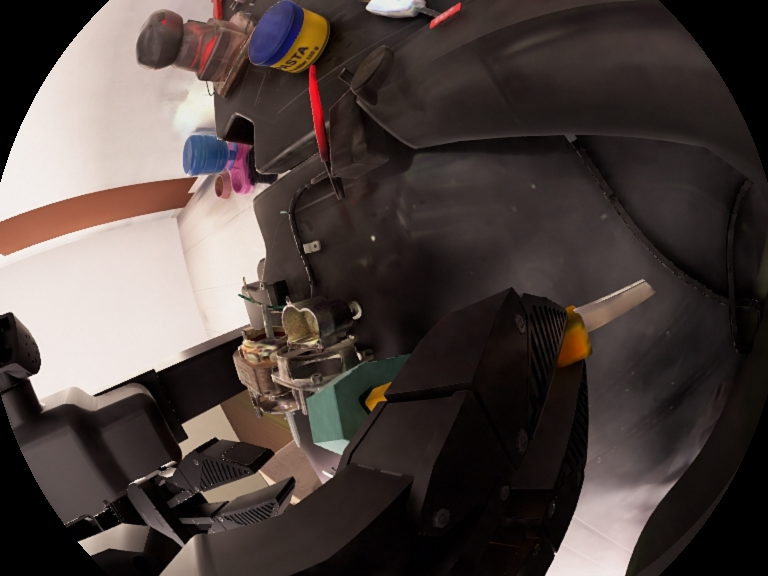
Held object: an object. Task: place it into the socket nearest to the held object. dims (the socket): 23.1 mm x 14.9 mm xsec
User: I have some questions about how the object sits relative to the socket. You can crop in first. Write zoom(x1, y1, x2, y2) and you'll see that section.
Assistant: zoom(320, 350, 420, 450)
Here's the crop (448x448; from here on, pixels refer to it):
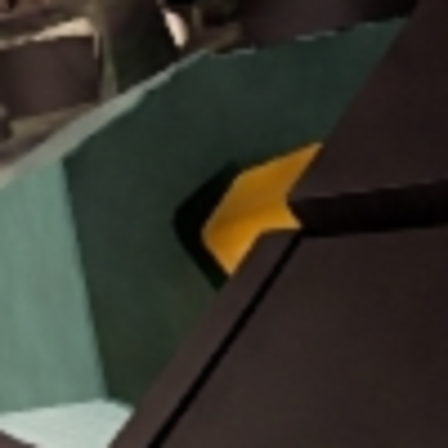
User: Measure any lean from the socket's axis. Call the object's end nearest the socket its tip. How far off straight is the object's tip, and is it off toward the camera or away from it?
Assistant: 13°, toward the camera
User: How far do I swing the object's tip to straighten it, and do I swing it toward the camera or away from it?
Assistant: 13°, away from the camera
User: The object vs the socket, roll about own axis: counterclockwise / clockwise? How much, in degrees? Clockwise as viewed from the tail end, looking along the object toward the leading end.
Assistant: counterclockwise, 8°
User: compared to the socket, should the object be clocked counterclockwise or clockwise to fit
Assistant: clockwise
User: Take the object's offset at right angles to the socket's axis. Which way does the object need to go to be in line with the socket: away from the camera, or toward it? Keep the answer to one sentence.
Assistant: It needs to go away from the camera.
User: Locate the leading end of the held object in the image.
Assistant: (257, 265)
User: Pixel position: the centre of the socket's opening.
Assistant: (250, 258)
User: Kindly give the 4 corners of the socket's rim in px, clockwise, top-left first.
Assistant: (162, 219), (232, 157), (332, 292), (269, 361)
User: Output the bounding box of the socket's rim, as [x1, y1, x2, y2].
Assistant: [162, 157, 332, 361]
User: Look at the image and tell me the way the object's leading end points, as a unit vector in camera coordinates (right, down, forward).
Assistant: [-0.77, 0.45, 0.45]
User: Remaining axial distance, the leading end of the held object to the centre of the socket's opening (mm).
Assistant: 2.5 mm
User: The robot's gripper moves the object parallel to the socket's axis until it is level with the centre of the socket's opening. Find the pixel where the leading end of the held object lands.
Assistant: (245, 268)
